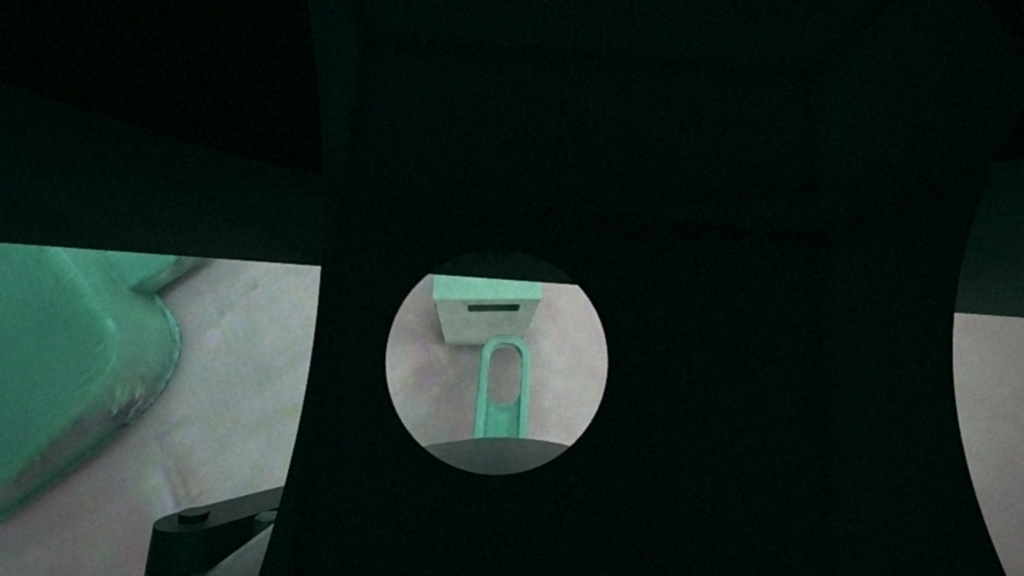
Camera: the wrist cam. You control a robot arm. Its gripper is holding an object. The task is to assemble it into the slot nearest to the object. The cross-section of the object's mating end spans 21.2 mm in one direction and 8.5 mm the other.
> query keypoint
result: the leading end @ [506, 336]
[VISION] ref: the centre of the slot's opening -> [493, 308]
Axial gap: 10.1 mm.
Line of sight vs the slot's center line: 72°
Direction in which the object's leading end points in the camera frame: [0.06, -0.93, 0.35]
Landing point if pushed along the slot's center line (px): [506, 314]
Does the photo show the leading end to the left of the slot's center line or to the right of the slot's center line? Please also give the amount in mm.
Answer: Right, 5.3 mm
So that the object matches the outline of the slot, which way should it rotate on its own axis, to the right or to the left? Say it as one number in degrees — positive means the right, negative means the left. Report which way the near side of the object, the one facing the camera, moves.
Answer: 2
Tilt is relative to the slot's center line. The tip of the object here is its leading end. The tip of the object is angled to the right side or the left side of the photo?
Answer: It is angled to the right side.
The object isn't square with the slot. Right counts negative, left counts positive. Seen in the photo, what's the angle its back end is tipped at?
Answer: 6°
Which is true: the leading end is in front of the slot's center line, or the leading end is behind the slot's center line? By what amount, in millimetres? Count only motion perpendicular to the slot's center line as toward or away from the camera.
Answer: Behind, 9.0 mm
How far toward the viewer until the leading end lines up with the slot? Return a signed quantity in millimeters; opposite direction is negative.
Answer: 9.0
